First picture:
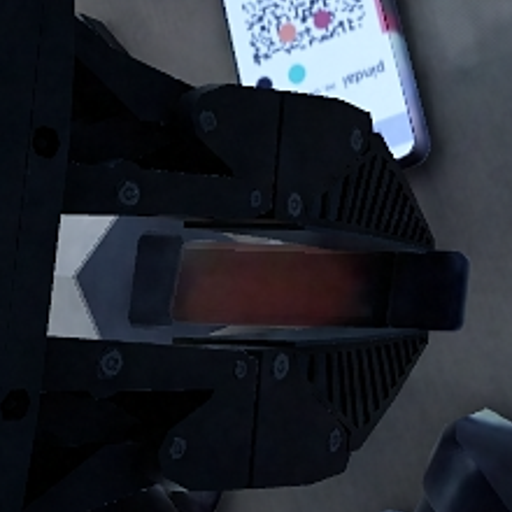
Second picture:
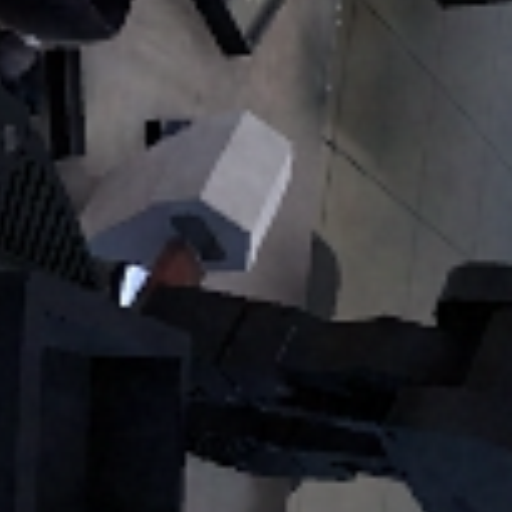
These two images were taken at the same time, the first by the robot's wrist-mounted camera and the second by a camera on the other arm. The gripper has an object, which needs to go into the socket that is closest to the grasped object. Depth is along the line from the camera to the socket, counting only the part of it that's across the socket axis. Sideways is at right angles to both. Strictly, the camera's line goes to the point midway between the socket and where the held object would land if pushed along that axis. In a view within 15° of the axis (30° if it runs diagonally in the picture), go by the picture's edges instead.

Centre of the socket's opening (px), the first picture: (157, 280)
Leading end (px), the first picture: (181, 281)
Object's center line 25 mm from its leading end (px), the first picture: (267, 284)
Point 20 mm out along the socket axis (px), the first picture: (219, 283)
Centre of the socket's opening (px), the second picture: (198, 238)
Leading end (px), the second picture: (190, 252)
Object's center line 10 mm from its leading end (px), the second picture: (179, 272)
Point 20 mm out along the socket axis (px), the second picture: (179, 277)
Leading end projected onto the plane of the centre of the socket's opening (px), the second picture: (197, 238)
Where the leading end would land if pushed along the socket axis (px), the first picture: (158, 280)
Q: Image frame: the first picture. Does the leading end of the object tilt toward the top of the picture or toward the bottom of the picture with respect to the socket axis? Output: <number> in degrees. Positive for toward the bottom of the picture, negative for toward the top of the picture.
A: 1
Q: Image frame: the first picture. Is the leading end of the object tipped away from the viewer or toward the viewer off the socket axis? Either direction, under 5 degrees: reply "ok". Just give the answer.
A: Toward
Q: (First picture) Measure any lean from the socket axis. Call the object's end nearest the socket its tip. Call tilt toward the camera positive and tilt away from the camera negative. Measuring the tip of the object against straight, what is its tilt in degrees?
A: +7°
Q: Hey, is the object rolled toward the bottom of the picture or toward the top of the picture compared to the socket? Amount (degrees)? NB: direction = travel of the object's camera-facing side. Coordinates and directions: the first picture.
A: 7 degrees up
